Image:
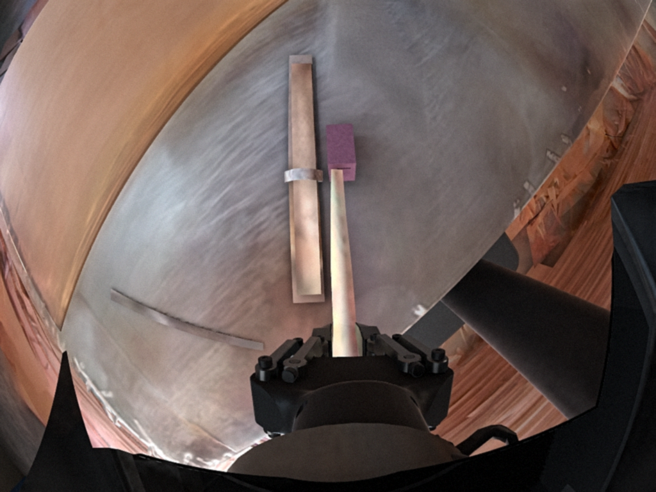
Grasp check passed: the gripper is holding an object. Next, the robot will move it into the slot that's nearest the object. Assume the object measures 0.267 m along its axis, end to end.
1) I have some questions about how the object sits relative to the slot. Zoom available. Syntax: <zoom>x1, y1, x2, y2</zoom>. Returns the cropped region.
<zoom>290, 140, 390, 240</zoom>
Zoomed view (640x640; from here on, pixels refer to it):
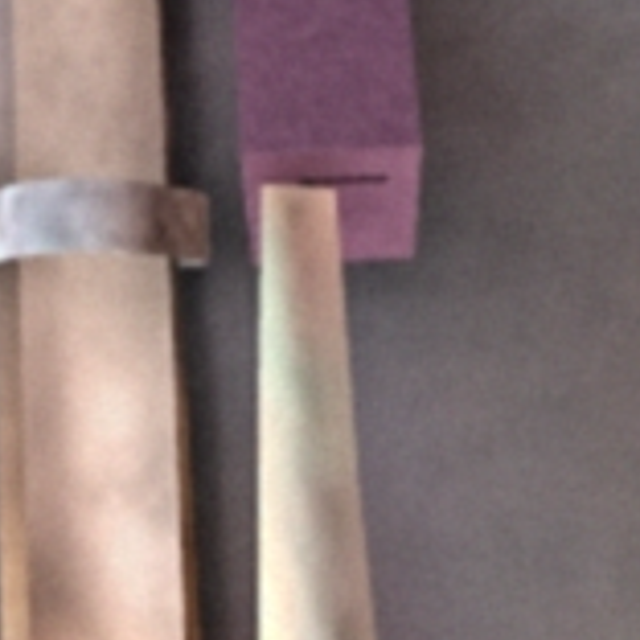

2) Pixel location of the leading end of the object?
[298, 186]

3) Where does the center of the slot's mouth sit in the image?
[342, 180]

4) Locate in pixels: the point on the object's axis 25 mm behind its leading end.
[304, 313]

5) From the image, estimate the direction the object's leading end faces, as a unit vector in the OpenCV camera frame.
[-0.02, -0.92, 0.39]

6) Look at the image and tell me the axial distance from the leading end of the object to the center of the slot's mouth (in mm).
1.1

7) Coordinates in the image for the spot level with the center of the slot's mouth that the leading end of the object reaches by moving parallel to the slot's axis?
[298, 181]

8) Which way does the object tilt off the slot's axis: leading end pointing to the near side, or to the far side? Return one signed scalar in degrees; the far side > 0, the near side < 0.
9

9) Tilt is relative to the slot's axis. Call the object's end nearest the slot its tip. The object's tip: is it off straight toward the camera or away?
Away, by 9°.

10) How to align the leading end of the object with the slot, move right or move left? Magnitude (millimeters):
7.3 mm right

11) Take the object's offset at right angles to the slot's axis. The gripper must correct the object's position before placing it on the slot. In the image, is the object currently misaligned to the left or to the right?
To the left
